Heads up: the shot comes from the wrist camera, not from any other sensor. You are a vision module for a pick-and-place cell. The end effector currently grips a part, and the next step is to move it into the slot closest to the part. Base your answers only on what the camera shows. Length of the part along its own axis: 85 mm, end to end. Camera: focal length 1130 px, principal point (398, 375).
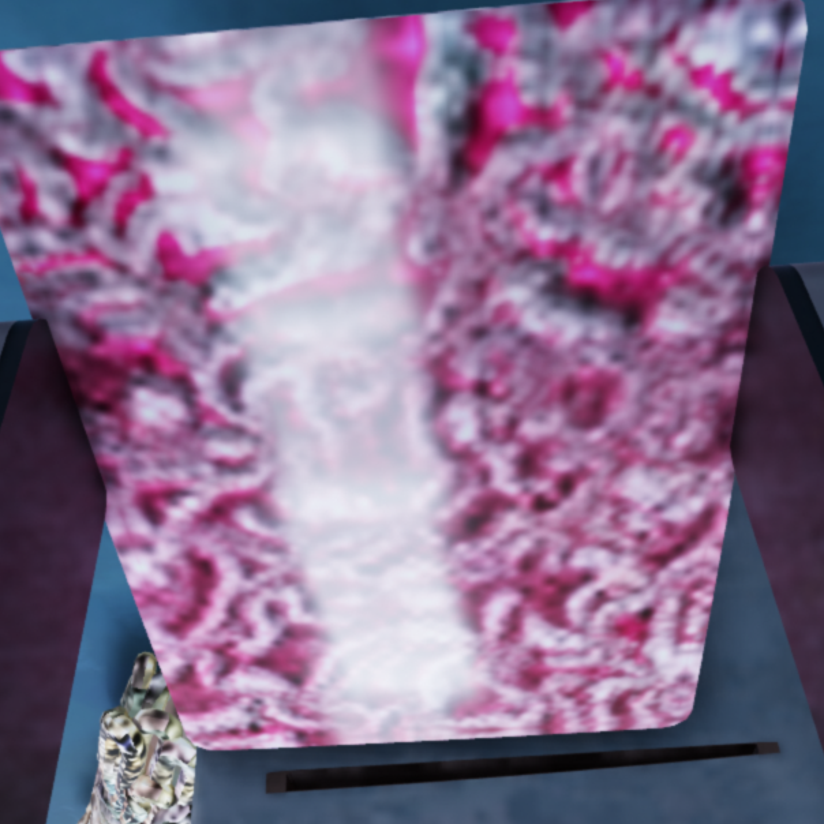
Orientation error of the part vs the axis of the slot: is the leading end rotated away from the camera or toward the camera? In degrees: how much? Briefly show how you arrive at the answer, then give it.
Leading end at (438, 738)
50 mm back along its center line: (410, 417)
If it were straight, that would be at (396, 515)
The difference has a component of 103.9 px away from the camera
At about 10.32 px/mm, that's 103.9 / 10.32 = 10.1 mm
Its tail end leans asin(10.1 / 50) = 12° that way, so its leading end points toward the camera
Answer: 12 deg toward
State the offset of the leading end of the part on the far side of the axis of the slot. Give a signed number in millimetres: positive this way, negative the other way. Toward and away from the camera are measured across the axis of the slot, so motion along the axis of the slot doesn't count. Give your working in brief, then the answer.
Leading end at (438, 738), slot at (519, 766)
Gap along the axis ≈ 12.5 mm
Pushed straight in, it lands at (445, 774)
Its miss has a component of 1.1 px toward the camera
Scale that way ≈ 8.27 px/mm
Offset = 1.1 / 8.27 = 0.1 mm
Answer: -0.1
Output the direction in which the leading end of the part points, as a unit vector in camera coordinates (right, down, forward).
[0.07, 0.75, 0.65]
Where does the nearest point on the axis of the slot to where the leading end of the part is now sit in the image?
(518, 729)
